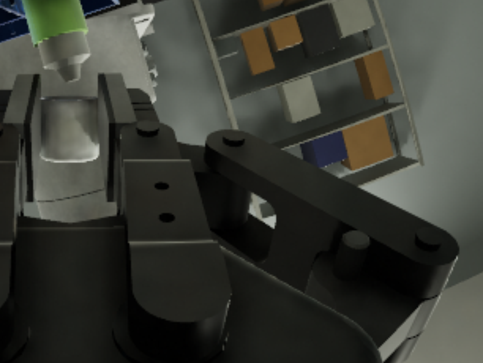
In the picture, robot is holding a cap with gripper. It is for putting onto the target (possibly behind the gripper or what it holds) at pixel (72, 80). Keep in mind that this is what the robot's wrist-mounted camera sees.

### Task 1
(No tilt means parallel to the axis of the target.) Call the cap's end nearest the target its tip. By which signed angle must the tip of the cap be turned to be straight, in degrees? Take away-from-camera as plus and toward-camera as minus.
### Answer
+8°
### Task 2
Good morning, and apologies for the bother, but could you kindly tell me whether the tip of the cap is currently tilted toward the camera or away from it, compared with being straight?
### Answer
Toward
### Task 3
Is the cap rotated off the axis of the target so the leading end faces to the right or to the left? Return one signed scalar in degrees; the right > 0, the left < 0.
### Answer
+15
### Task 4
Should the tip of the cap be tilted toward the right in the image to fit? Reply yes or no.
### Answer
no
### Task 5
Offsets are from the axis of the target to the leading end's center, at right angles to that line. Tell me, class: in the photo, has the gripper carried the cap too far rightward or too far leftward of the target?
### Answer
It has carried it too far leftward.
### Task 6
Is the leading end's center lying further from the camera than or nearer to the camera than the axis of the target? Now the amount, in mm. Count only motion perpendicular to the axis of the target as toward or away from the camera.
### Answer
Hard to tell from this view: probably between 25.0 mm nearer and 1.0 mm nearer. I'd look again from closer, or from another side.
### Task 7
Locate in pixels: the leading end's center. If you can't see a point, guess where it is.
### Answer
(69, 97)
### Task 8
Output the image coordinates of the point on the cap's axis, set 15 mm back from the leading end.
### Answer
(69, 146)
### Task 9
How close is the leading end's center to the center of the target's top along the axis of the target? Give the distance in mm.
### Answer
5.1 mm
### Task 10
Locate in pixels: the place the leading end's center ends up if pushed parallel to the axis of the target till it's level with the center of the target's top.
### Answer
(64, 81)
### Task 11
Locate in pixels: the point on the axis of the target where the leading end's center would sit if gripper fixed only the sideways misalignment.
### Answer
(77, 96)
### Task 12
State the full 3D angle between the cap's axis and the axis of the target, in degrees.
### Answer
17 deg
